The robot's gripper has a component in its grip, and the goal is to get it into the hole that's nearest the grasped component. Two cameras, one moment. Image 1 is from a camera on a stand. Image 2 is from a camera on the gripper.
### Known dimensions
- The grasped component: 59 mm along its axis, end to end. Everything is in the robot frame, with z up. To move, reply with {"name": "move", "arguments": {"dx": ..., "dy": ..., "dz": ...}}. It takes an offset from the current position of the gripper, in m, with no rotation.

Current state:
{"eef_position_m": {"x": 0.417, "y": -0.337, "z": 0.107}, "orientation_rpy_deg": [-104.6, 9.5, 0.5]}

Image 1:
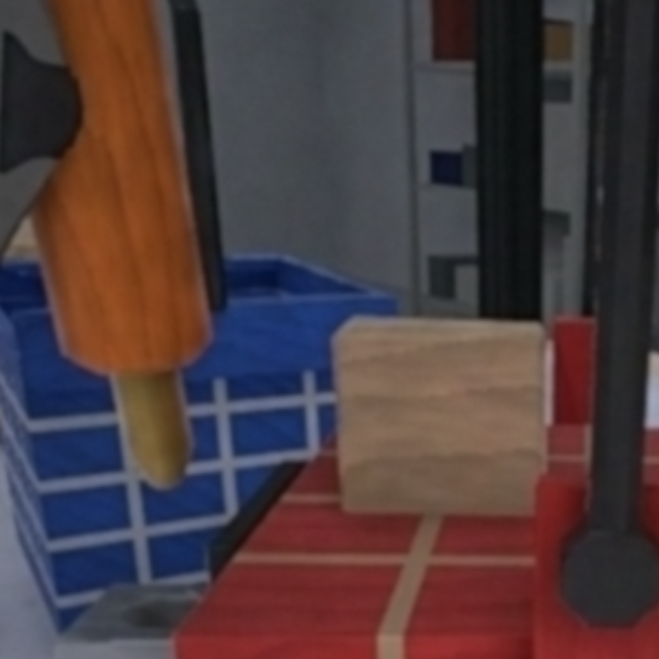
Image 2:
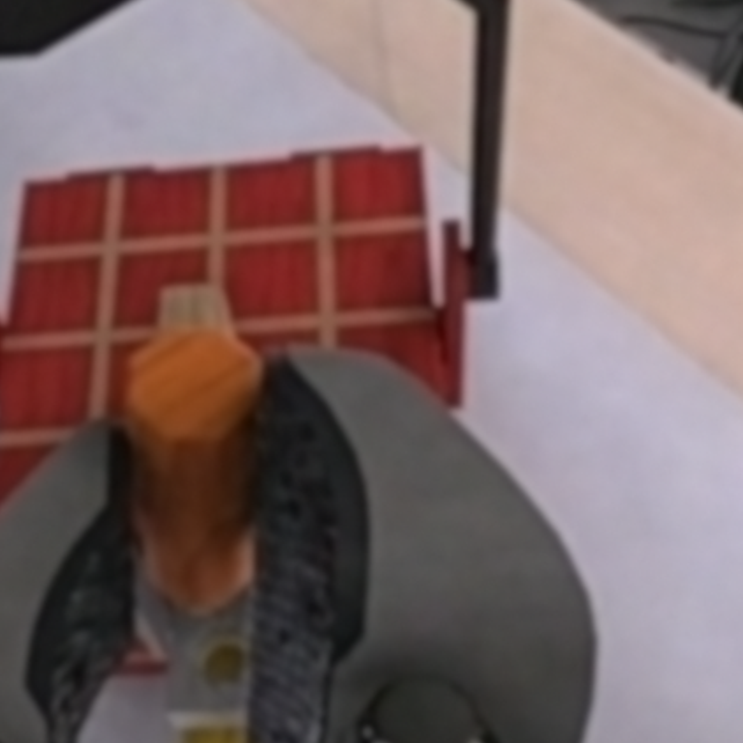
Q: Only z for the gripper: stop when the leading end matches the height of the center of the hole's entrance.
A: {"name": "move", "arguments": {"dx": 0.000, "dy": 0.000, "dz": -0.015}}
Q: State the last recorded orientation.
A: [-104.6, 9.5, 0.5]
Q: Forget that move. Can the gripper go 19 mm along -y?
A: {"name": "move", "arguments": {"dx": 0.000, "dy": -0.019, "dz": 0.000}}
